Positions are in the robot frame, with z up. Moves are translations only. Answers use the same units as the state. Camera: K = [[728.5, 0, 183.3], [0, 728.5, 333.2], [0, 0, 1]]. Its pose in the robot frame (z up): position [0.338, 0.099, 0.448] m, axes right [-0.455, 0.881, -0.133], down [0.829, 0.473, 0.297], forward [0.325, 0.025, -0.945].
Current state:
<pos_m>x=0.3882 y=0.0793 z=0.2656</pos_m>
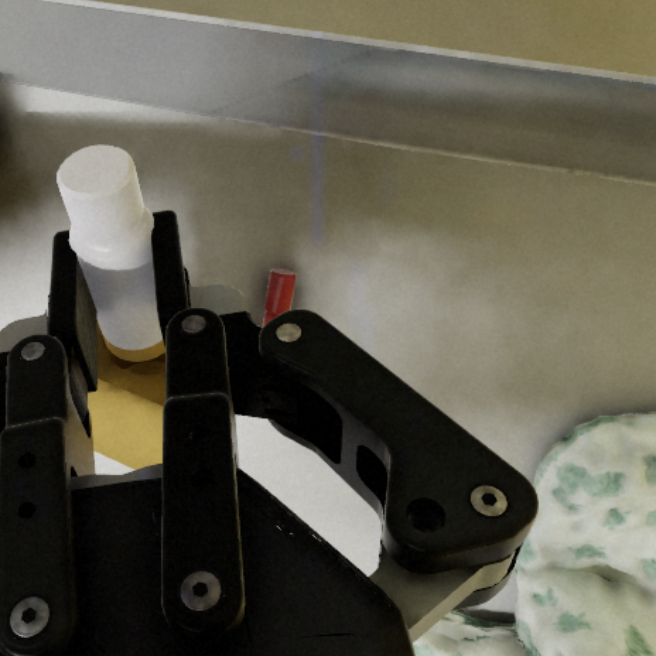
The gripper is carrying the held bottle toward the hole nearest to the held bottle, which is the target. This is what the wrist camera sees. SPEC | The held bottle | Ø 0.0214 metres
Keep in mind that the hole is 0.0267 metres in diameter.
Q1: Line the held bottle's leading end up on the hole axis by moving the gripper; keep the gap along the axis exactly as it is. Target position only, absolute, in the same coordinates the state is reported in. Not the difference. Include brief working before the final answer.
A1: Now at x=0.3882 y=0.0793 z=0.2656
Move by x=-0.0009 y=0.0014 z=-0.0005
x: 0.3882 - 0.0009 = 0.3873
y: 0.0793 + 0.0014 = 0.0807
z: 0.2656 - 0.0005 = 0.2651
Answer: x=0.3873 y=0.0807 z=0.2651
